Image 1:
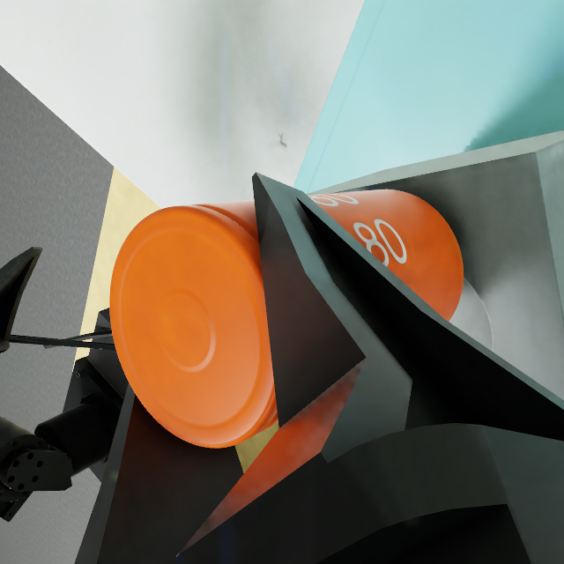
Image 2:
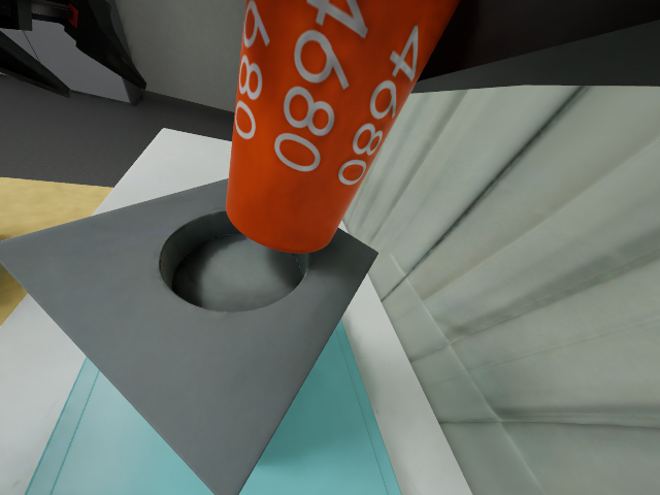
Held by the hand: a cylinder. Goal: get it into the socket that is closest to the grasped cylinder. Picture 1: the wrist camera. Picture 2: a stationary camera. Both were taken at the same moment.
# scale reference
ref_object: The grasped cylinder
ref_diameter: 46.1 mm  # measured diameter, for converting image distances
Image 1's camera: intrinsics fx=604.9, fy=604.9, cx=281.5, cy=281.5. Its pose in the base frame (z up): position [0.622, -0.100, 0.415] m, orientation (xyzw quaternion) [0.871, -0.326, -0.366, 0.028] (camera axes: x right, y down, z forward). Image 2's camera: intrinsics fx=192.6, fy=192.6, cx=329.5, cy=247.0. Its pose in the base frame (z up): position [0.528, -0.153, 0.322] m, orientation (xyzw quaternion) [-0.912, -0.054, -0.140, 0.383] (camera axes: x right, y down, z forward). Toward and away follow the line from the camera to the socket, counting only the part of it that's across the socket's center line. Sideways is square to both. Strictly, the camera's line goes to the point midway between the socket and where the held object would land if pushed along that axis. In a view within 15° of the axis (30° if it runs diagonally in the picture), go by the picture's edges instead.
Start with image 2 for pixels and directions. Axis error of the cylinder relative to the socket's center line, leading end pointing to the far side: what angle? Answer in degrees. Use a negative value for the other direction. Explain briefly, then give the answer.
If it were straight, the cylinder would be seen about 53° from end-on
It's seen about 58° from end-on
Its back end leans 58 - 53 = 5° to the far side, so its leading end points to the near side
Answer: -5
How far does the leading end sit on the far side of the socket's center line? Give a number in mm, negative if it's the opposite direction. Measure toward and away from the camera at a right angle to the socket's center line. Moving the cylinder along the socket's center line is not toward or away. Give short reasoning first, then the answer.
Image 2: leading end at [284, 217], socket at [244, 250]
Image 1: leading end at [387, 269], socket at [409, 329]
Let g be the gap along the axis, d the offset away from image 2's camera, and s the offset to the right in image 2
s ≈ 14.3 mm
In image 2 it looks 14.6 mm out along the axis: 0.67 g + 0.73 d - 0.1 s = 14.6
In image 1 it looks -17.3 mm across the axis (down is positive): -0.99 d - 0.16 s = -17.3
Solving: g = 7.4 mm, d = 15.2 mm
Answer: 15.2
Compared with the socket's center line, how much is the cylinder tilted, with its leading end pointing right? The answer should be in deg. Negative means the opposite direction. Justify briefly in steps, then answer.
Leading end at [284, 217]
50 mm back along its center line: [328, 79]
If it were straight, that would be at [310, 71]
The difference has a component of 21.8 px right
At about 3.67 px/mm, that's 21.8 / 3.67 = 5.9 mm
Its back end leans asin(5.9 / 50) = 7° that way, so its leading end points left
Answer: -7
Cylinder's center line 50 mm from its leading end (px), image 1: [281, 301]
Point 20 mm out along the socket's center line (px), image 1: [376, 353]
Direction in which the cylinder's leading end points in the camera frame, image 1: [0.61, -0.16, 0.78]
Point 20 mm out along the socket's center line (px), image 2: [244, 208]
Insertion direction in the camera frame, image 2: [-0.30, 0.68, 0.67]
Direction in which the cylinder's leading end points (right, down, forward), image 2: [-0.39, 0.72, 0.58]
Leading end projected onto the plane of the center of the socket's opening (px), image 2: [282, 229]
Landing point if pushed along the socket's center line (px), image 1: [399, 263]
